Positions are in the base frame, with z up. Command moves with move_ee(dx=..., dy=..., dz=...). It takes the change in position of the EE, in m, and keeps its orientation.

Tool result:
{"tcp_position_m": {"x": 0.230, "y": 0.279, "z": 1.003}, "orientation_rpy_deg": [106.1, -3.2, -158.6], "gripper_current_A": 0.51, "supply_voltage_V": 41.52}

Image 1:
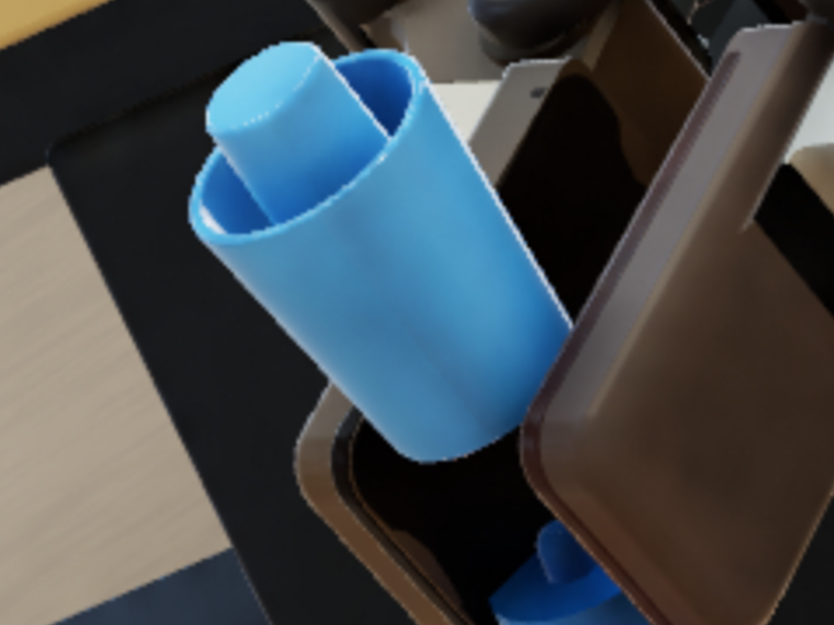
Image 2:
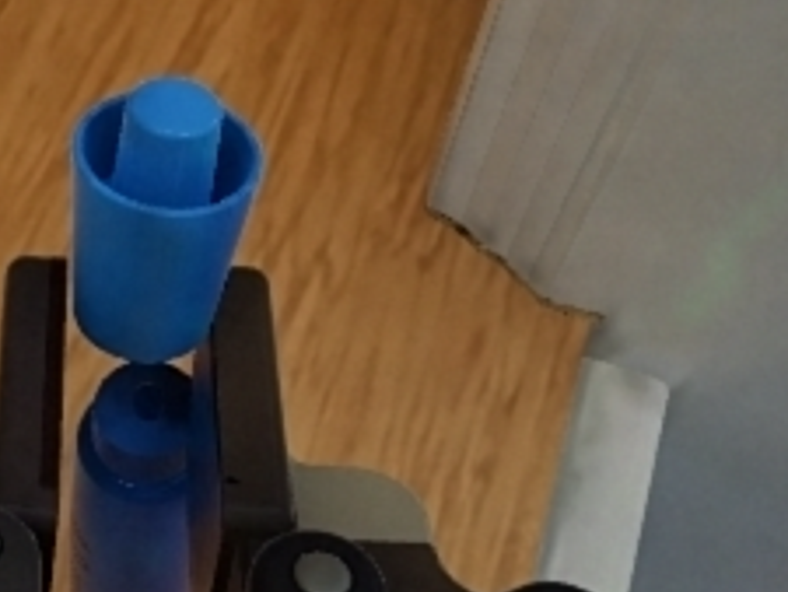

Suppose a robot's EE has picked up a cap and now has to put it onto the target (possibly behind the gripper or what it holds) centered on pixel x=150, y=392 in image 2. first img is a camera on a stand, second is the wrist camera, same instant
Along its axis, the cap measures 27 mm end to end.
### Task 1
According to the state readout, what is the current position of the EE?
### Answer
{"x": 0.230, "y": 0.279, "z": 1.003}
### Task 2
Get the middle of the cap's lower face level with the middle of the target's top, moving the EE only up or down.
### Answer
move_ee(dx=0.000, dy=0.000, dz=-0.013)
